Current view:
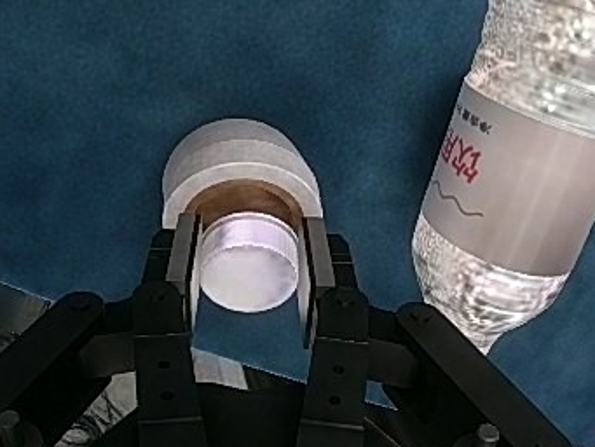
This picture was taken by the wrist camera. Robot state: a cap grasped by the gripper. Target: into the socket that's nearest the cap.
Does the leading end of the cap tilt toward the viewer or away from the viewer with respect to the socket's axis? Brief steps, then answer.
If it were straight, the cap would be seen about 46° from end-on
It's seen about 44° from end-on
Its rear end leans 46 - 44 = 2° toward the viewer, so its leading end points away from the viewer
=> away
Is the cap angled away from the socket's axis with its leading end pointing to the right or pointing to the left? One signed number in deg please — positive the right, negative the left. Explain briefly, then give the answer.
Leading end at [249, 249]
10 mm back along its center line: [248, 272]
If it were straight, that would be at [250, 273]
The difference has a component of 1.8 px to the left
At about 3.29 px/mm, that's 1.8 / 3.29 = 0.5 mm
Its rear end leans asin(0.5 / 10) = 3° that way, so its leading end points to the right
=> 3
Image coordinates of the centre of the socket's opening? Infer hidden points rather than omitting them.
[242, 225]
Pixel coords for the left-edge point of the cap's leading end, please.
[199, 250]
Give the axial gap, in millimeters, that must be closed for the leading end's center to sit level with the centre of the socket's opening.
9.1 mm
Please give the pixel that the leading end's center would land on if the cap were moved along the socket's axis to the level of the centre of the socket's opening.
[248, 229]
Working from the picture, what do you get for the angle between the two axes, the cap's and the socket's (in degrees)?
4
